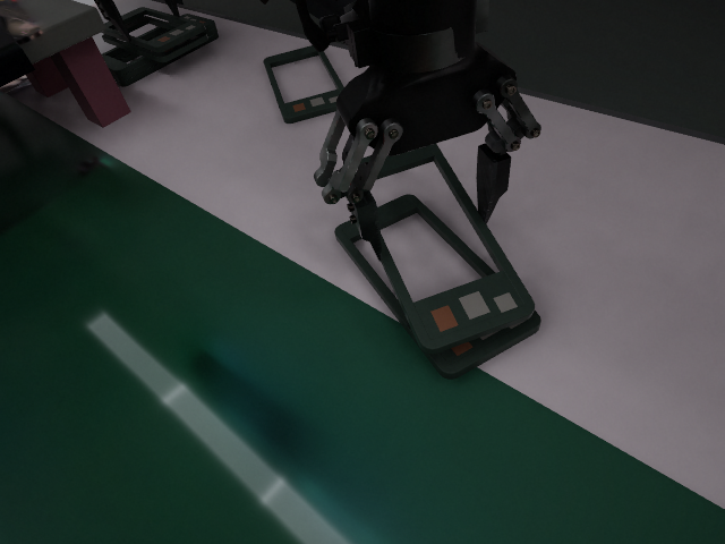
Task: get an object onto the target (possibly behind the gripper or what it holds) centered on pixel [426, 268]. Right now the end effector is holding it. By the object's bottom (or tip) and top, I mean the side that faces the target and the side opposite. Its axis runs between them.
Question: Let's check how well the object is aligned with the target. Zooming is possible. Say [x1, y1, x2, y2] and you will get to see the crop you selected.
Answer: [240, 70, 660, 490]
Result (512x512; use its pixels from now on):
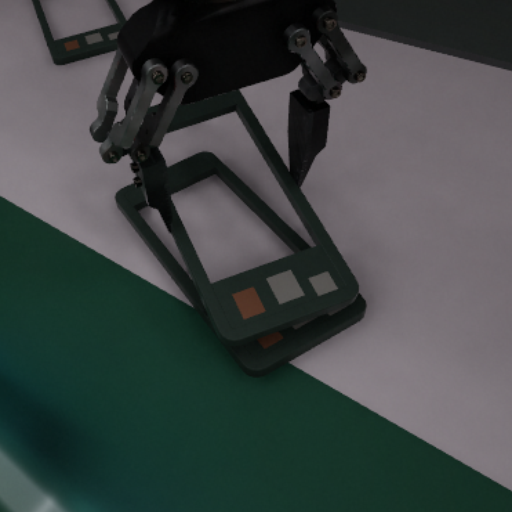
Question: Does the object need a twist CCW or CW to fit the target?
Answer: It needs a 10° twist CCW.
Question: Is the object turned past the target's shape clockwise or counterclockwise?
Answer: clockwise
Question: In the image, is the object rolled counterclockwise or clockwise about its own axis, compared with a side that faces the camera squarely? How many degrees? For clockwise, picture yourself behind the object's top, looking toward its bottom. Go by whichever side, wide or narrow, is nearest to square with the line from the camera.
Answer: counterclockwise, 26 degrees
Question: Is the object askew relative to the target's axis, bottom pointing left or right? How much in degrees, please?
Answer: left, 4 degrees
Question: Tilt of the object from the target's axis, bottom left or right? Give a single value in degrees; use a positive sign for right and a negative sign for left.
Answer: -4
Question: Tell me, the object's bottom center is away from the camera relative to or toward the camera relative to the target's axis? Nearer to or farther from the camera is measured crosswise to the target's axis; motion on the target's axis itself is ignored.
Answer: away
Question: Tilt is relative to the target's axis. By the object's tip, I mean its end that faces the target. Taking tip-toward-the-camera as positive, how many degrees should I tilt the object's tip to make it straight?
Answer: 11 degrees
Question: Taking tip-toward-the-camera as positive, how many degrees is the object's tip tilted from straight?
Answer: -11 degrees
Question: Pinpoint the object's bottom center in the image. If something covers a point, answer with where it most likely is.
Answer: (229, 202)
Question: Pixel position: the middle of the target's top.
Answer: (226, 242)
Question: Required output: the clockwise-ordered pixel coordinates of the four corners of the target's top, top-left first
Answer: (109, 192), (208, 146), (375, 305), (252, 375)
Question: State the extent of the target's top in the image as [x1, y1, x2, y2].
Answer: [109, 146, 375, 375]
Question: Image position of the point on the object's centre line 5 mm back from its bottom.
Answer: (229, 196)
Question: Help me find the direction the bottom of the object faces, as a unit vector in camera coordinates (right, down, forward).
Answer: [0.08, 0.52, 0.85]
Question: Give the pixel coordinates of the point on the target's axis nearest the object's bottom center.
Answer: (224, 211)
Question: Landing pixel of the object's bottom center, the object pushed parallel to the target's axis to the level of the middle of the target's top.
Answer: (231, 232)
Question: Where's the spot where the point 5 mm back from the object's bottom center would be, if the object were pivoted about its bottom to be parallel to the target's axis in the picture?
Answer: (229, 195)
